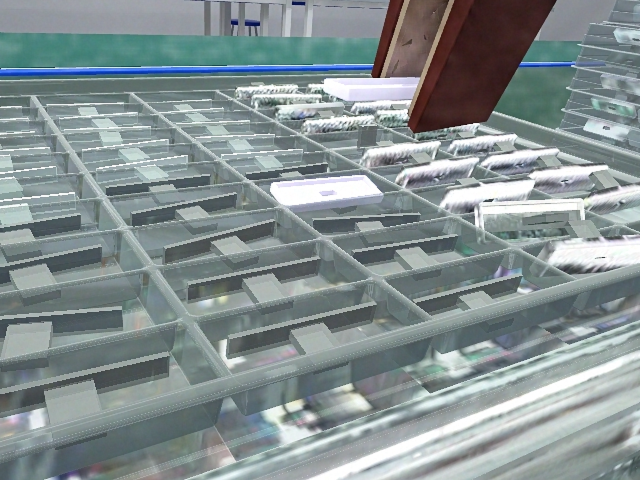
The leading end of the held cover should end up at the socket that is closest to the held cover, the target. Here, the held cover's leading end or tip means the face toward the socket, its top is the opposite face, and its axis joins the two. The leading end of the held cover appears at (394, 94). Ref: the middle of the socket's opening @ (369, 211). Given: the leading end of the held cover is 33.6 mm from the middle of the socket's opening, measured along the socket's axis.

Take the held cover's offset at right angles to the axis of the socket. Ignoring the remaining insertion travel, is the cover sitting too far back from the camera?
No.

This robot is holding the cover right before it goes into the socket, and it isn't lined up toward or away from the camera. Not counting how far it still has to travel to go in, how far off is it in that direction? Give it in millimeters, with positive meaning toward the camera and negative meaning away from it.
+3.4 mm

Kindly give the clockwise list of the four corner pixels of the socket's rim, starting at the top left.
(287, 207), (404, 191), (449, 215), (326, 236)

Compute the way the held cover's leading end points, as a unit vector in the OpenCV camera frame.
[-0.08, 0.91, 0.40]

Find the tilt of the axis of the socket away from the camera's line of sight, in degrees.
69°

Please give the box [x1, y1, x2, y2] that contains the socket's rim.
[287, 191, 449, 236]
